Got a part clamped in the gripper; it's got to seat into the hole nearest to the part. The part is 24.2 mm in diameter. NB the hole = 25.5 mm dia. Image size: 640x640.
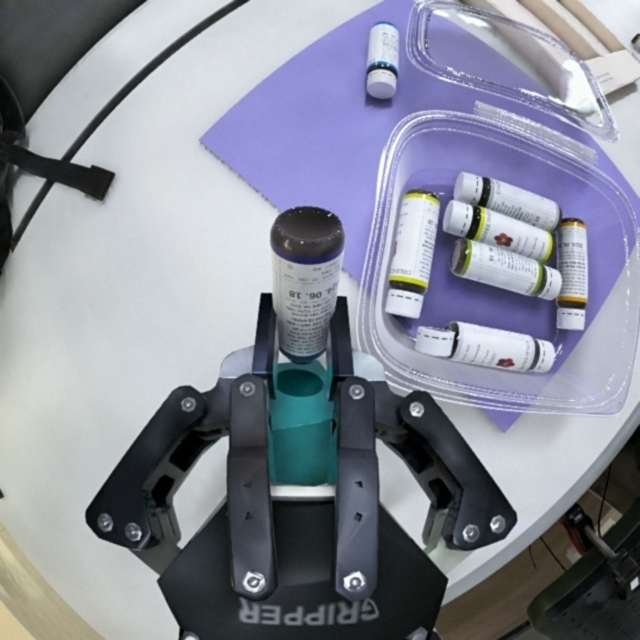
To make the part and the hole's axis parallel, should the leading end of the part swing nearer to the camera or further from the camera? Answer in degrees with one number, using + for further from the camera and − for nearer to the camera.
-29
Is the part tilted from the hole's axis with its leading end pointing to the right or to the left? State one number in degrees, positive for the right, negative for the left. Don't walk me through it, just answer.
+2
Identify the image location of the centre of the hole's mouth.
(298, 382)
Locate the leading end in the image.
(301, 350)
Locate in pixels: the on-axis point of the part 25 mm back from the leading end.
(303, 316)
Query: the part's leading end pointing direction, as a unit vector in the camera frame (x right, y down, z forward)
[-0.07, 0.63, 0.77]
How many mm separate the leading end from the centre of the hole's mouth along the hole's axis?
19.1 mm
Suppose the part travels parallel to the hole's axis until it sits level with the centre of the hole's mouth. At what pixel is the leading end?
(298, 384)
